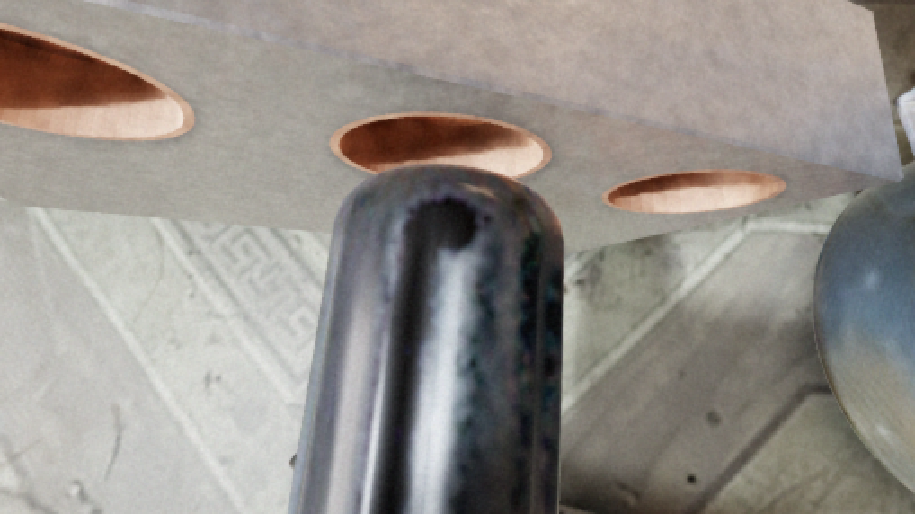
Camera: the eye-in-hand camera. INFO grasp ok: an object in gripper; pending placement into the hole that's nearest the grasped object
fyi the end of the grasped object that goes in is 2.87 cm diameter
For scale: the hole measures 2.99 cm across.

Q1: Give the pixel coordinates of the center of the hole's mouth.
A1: (442, 155)
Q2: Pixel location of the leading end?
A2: (455, 186)
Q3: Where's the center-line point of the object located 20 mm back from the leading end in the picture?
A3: (438, 345)
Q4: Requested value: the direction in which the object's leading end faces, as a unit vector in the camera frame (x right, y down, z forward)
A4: [0.08, -0.95, 0.29]
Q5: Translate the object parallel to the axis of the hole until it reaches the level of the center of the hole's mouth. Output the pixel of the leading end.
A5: (457, 135)
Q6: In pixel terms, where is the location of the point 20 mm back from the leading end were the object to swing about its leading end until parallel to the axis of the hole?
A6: (449, 345)
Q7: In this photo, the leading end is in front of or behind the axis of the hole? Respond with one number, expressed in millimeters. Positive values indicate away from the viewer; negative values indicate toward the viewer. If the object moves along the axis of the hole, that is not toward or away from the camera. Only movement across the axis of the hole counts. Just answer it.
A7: -8.8
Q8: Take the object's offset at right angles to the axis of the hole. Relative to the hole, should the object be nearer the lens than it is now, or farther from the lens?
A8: Farther
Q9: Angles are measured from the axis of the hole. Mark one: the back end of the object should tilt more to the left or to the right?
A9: right
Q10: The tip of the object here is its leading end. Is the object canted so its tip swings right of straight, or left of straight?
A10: Right
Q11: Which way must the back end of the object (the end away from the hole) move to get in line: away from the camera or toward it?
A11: Away from the camera
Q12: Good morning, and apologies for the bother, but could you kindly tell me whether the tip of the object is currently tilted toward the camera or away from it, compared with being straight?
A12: Away
